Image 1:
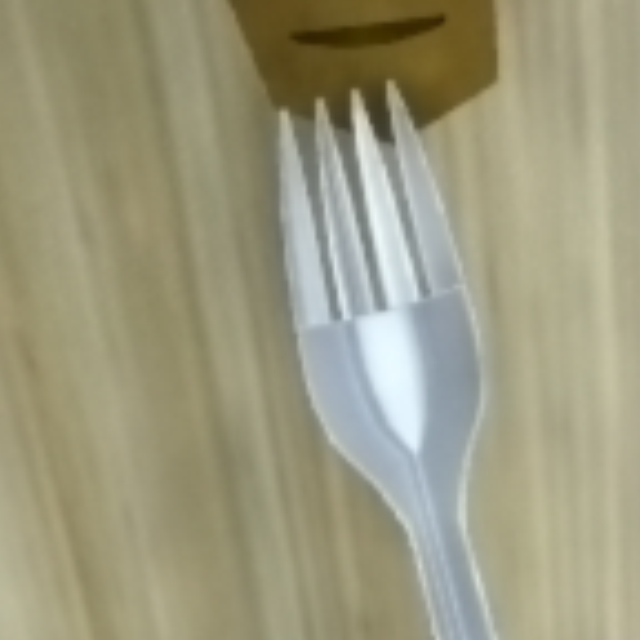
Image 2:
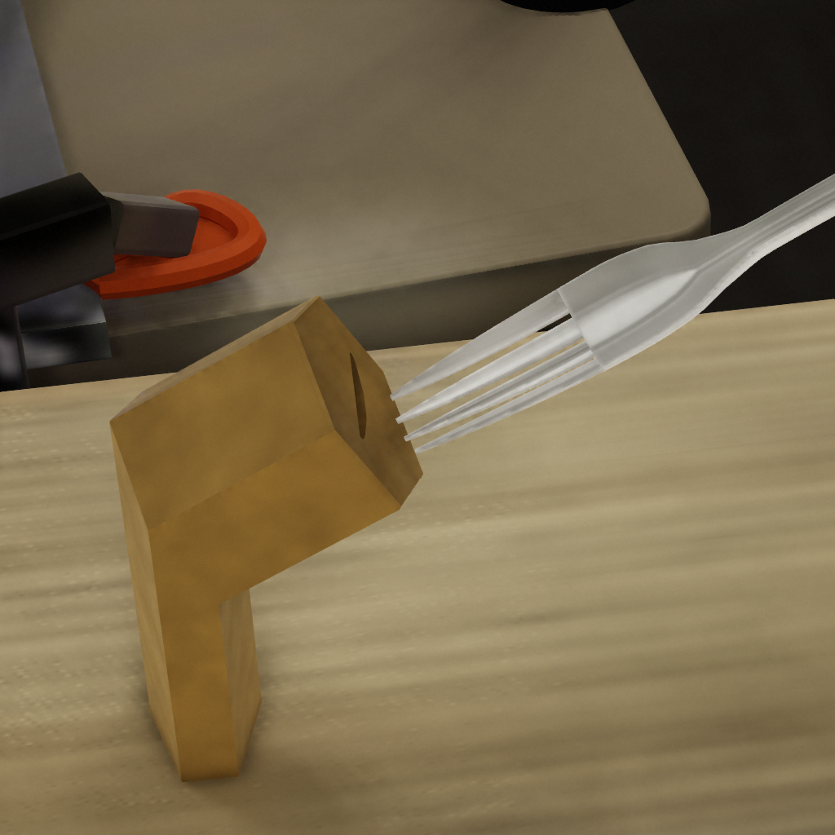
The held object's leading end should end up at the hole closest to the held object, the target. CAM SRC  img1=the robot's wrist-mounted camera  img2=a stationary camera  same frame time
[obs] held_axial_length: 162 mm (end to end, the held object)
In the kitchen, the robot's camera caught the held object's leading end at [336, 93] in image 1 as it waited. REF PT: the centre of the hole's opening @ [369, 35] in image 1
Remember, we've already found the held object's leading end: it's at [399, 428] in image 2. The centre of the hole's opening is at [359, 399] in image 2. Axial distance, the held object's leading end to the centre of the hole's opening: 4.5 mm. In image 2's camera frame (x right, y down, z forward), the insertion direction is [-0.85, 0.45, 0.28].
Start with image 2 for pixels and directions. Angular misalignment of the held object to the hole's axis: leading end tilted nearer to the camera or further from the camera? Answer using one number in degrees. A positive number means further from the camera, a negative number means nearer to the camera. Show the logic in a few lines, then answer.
If it were straight, the held object would be seen about 74° from end-on
It's seen about 87° from end-on
Its rear end leans 87 - 74 = 13° further from the camera, so its leading end points nearer to the camera
So: -13
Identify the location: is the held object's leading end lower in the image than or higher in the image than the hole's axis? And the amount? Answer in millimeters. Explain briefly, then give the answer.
Leading end at [399, 428], hole at [359, 399]
Gap along the axis ≈ 4.5 mm
Pushed straight in, it lands at [377, 440]
Its miss has a component of 44.3 px toward the bottom of the picture
Scale that way ≈ 5.73 px/mm
Offset = 44.3 / 5.73 = 7.7 mm
So: Lower, 7.7 mm
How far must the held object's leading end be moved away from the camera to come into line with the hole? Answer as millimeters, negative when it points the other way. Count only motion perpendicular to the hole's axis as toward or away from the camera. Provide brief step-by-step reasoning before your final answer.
Image 2: leading end at [399, 428], hole at [359, 399]
Image 1: leading end at [336, 93], hole at [369, 35]
Let g be the gap along the axis, d the offset away from image 2's camera, and s the offset downward in image 2
s ≈ 7.7 mm
In image 2 it looks 3.7 mm out along the axis: 0.96 g + 0.29 d = 3.7
In image 1 it looks -5.2 mm across the axis (right is positive): 0.9 d - 0.43 s = -5.2
Solving: g = 4.5 mm, d = -2.1 mm
So: 2.1
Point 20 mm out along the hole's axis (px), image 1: [370, 150]
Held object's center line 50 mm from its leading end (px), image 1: [404, 401]
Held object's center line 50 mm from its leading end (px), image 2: [655, 294]
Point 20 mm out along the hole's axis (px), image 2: [457, 347]
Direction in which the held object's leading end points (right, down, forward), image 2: [-0.88, 0.46, 0.05]
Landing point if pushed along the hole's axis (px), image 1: [336, 69]
